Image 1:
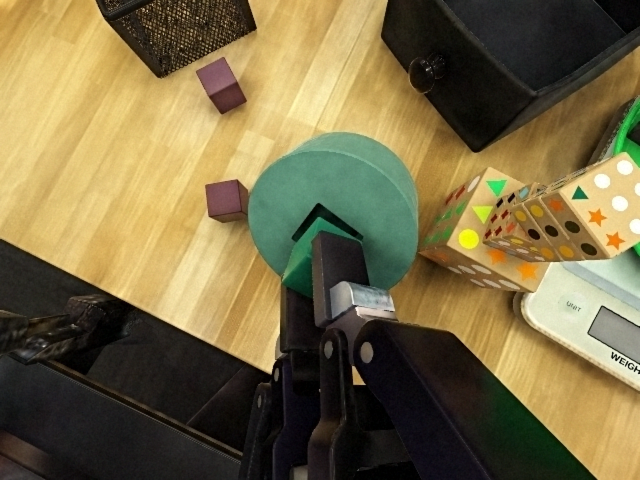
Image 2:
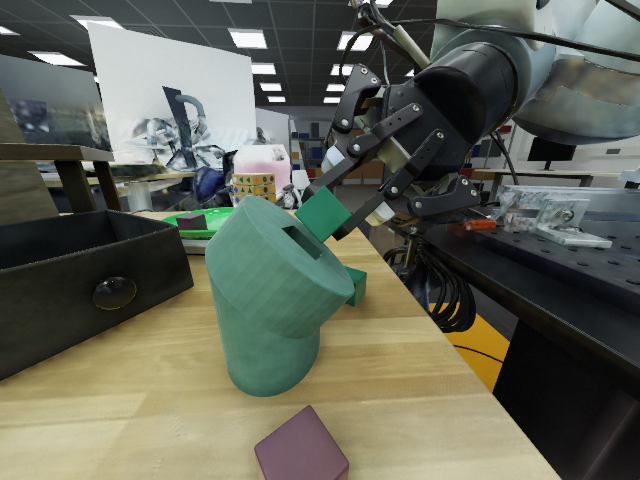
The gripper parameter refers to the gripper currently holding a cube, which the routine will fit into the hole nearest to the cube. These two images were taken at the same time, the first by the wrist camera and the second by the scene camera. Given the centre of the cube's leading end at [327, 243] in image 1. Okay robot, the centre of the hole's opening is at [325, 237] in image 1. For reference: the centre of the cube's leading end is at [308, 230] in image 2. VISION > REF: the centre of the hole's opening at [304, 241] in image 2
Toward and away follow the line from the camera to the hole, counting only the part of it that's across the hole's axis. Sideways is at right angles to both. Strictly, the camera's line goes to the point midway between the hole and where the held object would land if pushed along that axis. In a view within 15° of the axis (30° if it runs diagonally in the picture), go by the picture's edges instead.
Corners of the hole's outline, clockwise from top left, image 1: [318, 201], [364, 237], [332, 268], [290, 238]
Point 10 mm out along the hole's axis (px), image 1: [320, 248]
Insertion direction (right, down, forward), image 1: [0.29, -0.53, 0.80]
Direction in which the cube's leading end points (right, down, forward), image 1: [0.17, -0.68, 0.71]
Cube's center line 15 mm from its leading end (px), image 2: [325, 214]
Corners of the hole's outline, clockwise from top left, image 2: [280, 228], [293, 225], [323, 252], [316, 261]
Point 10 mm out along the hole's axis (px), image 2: [314, 230]
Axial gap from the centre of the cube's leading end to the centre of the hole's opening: 7.4 mm
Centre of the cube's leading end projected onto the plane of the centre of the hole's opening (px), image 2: [301, 238]
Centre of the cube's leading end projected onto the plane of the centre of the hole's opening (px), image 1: [331, 235]

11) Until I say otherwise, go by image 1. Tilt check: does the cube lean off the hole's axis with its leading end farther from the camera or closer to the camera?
Closer

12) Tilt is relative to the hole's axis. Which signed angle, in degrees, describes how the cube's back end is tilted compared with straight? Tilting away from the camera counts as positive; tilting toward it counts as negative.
+7°

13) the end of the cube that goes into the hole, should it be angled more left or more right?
right

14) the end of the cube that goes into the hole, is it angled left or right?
left

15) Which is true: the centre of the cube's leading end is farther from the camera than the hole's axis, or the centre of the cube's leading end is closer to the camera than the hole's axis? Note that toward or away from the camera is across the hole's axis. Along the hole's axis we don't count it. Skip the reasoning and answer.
Closer

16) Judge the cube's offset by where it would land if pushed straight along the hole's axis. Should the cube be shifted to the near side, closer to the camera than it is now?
No

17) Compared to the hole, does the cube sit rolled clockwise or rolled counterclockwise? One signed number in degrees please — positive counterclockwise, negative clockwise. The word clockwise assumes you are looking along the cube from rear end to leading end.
-1

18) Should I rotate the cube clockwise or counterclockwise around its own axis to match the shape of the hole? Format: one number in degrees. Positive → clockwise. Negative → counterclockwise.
-1
